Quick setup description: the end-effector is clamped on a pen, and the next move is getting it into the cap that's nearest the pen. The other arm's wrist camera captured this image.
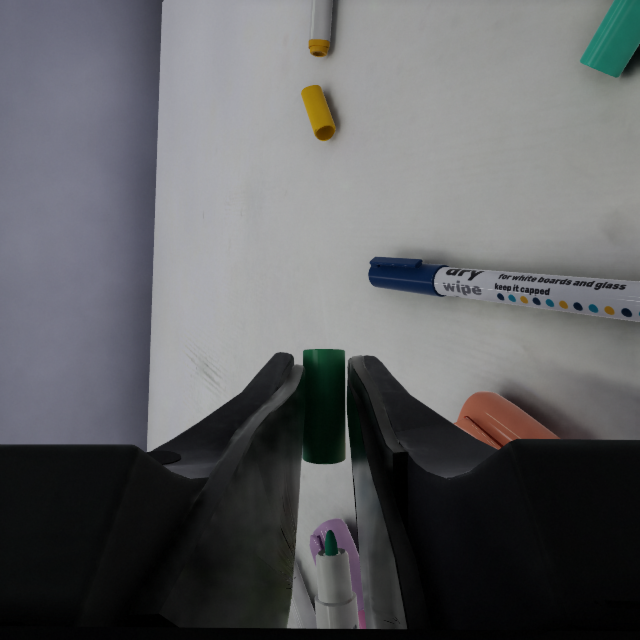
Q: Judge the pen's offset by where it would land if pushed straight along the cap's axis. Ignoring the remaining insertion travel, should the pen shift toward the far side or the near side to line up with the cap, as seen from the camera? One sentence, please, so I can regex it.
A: It should shift toward the near side.

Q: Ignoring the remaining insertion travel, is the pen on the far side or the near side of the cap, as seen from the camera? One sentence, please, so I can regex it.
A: It is on the far side.

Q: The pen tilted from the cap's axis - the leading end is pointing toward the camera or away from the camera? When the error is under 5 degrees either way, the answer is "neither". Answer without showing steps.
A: neither

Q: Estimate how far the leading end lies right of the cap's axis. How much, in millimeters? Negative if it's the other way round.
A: 2

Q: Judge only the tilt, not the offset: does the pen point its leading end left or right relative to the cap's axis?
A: left

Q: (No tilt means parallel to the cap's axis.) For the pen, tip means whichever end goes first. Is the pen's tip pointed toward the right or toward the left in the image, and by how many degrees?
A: Toward the left, 5°

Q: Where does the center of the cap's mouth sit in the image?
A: (324, 460)

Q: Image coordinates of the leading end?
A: (329, 529)

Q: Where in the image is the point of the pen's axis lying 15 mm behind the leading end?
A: (334, 584)

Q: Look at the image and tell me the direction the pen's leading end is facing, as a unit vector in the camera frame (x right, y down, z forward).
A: [-0.09, -0.99, 0.13]

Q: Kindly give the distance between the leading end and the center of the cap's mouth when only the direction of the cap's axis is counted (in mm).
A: 21 mm

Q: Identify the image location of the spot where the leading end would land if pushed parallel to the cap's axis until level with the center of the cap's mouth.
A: (329, 456)
